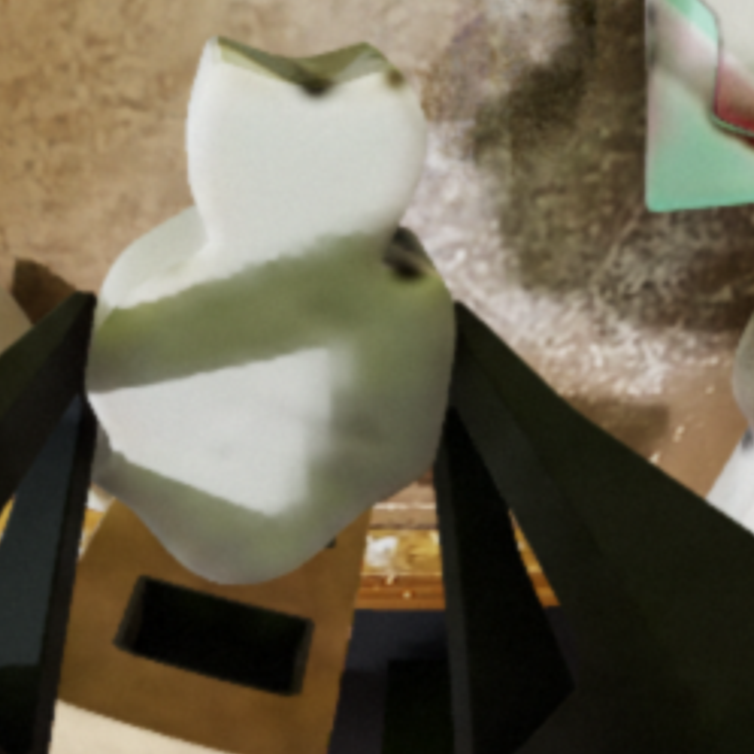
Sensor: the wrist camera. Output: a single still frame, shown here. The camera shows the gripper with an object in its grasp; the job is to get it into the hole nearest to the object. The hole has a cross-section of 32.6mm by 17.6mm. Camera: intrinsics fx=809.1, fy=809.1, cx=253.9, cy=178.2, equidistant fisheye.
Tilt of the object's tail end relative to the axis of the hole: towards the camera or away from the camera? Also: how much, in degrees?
Towards, 0.2 deg

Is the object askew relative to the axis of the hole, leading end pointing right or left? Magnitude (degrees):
Left, 0.7 deg

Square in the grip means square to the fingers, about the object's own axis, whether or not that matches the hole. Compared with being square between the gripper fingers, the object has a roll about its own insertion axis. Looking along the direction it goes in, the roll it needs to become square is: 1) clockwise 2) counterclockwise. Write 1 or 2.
1

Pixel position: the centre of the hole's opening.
(214, 635)

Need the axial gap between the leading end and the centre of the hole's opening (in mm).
26 mm

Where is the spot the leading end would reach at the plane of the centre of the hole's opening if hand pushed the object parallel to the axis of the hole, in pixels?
(213, 641)

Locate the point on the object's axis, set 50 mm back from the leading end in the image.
(276, 294)

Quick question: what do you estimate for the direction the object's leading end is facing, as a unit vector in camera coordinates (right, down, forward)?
[-0.14, 0.91, 0.38]

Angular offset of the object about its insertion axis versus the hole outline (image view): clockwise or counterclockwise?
counterclockwise

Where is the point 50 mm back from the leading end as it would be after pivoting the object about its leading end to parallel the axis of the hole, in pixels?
(271, 292)

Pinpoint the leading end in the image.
(228, 553)

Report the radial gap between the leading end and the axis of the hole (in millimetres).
2 mm
